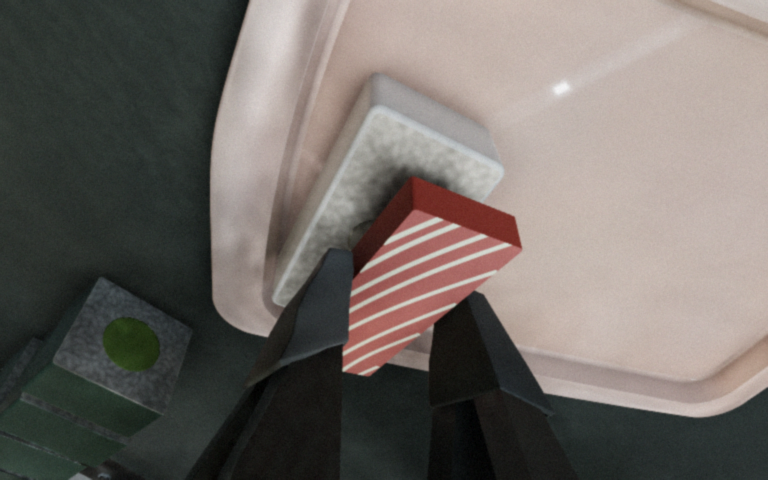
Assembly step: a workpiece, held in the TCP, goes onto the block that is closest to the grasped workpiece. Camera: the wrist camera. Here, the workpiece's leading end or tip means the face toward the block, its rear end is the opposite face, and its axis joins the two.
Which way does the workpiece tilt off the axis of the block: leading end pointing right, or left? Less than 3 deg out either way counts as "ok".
ok

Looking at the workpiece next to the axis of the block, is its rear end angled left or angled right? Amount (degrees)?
left, 1 deg

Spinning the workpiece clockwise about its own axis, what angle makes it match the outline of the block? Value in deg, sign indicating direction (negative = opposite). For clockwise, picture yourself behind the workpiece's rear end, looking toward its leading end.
0

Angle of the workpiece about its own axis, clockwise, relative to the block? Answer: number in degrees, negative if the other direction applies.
0

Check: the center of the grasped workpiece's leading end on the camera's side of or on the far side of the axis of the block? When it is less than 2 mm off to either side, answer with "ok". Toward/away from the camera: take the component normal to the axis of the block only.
far side

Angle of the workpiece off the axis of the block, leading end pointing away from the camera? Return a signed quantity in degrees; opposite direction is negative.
-13

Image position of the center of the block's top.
(376, 244)

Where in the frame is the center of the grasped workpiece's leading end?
(385, 281)

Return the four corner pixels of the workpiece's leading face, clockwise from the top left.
(411, 174), (518, 214), (369, 349), (286, 331)

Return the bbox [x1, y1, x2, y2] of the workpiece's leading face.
[286, 174, 518, 349]

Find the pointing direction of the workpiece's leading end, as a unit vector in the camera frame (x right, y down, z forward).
[-0.02, -0.79, 0.61]

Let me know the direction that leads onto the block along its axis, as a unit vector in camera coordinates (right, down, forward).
[-0.03, -0.63, 0.78]

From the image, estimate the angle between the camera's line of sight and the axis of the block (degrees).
39 deg

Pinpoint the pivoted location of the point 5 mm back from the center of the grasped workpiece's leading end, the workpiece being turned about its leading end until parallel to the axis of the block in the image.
(386, 295)

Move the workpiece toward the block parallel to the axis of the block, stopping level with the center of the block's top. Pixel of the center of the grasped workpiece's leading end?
(384, 252)
